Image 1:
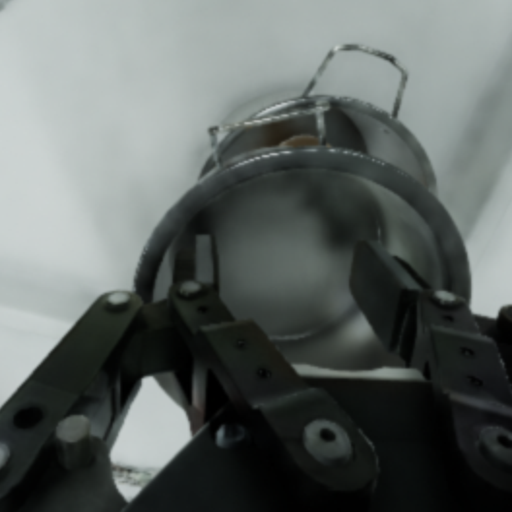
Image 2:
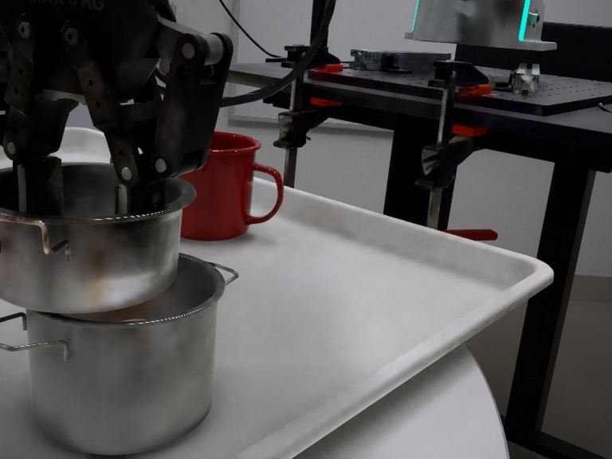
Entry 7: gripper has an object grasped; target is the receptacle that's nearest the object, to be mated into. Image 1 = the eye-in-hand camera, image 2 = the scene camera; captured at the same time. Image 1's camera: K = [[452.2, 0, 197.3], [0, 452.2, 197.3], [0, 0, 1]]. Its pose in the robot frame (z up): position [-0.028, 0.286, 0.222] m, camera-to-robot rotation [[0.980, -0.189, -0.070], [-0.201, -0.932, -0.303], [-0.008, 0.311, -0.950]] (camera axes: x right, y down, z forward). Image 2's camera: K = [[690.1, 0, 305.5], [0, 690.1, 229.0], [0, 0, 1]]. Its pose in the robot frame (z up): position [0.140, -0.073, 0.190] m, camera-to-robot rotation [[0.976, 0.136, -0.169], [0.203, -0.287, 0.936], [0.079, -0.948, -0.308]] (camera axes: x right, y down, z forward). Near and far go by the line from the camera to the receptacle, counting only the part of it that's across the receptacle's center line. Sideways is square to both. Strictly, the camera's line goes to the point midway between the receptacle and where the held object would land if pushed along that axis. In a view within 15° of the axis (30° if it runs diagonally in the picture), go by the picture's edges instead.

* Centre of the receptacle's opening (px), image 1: [313, 221]
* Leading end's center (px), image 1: [276, 251]
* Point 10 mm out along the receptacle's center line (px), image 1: [320, 231]
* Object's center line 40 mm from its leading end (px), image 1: [296, 305]
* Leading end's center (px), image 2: [84, 278]
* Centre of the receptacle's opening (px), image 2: [125, 280]
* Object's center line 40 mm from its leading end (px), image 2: [83, 197]
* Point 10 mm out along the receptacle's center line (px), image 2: [125, 260]
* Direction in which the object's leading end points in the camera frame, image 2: [-0.08, 0.95, 0.30]
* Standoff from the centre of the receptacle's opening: 1.6 mm
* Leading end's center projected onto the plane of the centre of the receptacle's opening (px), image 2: [84, 281]
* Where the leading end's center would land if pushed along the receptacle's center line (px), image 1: [275, 249]

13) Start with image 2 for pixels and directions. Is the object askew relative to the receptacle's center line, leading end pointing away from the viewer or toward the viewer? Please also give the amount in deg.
0°

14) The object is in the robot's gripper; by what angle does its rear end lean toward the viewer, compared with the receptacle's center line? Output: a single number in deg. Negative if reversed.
0

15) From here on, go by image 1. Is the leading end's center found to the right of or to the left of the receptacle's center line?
Left

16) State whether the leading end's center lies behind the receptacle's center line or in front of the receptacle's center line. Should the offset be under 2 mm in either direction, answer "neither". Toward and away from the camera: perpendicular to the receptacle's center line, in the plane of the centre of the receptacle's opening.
Behind
